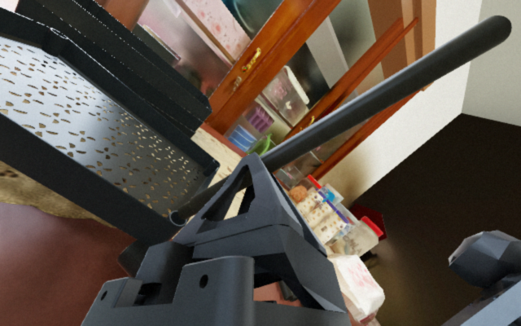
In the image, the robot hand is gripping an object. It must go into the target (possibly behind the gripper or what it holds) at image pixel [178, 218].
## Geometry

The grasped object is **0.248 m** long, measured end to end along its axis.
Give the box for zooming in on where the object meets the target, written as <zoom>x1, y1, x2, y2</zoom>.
<zoom>130, 150, 230, 250</zoom>
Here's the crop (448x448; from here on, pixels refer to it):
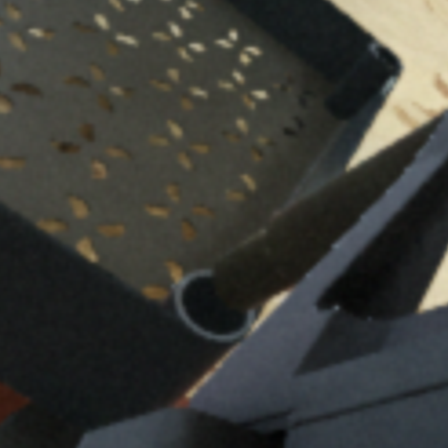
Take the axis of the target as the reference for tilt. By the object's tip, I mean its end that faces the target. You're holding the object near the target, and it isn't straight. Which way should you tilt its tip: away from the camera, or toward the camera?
toward
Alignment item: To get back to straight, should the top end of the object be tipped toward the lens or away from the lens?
The top end should be tipped 5.9° away from the lens.
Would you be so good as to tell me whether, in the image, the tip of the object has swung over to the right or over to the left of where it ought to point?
It has swung 13.5° over to the left.
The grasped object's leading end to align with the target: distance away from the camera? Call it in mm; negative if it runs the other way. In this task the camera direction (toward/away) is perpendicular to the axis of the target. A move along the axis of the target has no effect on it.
-5.1
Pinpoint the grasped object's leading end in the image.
(238, 281)
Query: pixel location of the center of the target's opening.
(216, 304)
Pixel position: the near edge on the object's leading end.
(219, 301)
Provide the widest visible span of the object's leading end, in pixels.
63 px
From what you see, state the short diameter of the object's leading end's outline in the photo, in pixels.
51 px
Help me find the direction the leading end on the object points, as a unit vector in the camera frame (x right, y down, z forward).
[-0.83, 0.50, 0.25]
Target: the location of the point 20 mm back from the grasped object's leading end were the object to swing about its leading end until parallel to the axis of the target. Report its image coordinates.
(295, 220)
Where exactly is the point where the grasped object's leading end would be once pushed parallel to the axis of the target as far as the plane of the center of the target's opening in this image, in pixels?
(229, 291)
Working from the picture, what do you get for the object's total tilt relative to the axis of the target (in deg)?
14.7 deg
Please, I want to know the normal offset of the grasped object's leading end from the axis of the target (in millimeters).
5.1 mm
